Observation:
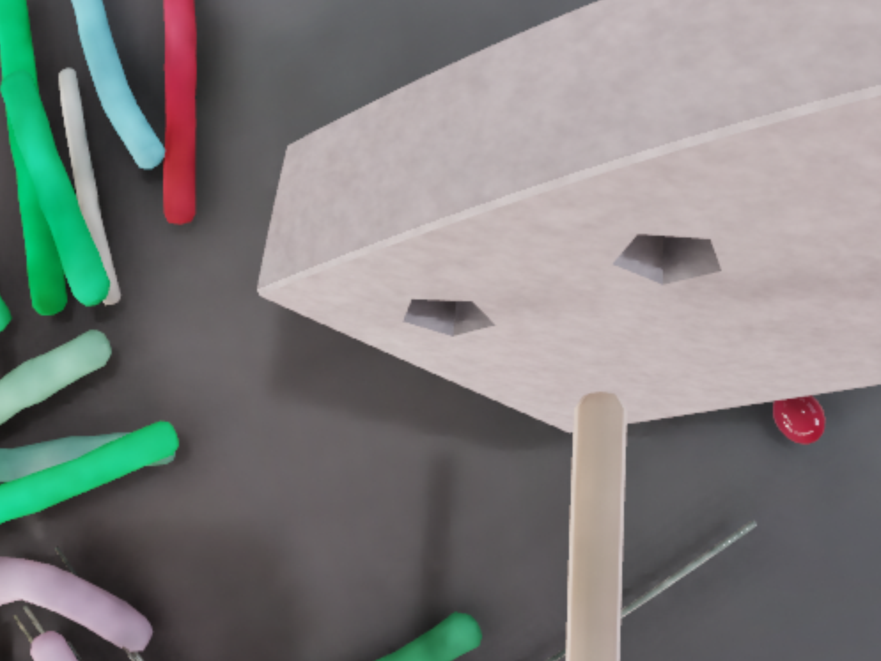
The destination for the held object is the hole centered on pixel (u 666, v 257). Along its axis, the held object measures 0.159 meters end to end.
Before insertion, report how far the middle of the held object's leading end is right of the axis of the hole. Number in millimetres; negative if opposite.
-5

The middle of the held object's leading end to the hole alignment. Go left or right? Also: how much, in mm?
Right, 5 mm

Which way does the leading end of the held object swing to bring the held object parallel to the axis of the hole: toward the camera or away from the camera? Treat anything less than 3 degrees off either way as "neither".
Away

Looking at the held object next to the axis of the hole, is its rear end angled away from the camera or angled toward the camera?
Away

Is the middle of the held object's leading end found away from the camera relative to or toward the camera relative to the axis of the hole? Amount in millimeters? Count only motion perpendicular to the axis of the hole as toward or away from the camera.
Away, 9 mm

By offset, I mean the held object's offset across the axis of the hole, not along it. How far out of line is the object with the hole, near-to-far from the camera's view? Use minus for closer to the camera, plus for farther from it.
+9 mm

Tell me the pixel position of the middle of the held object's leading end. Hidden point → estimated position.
[600, 391]

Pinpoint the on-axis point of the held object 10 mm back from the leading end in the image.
[596, 505]

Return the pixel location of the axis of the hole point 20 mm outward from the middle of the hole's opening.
[663, 497]

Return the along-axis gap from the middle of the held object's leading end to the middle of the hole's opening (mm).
9 mm

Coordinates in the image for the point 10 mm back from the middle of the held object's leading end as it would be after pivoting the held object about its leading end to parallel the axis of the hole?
[596, 503]

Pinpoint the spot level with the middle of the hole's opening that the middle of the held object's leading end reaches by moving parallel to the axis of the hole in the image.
[603, 301]
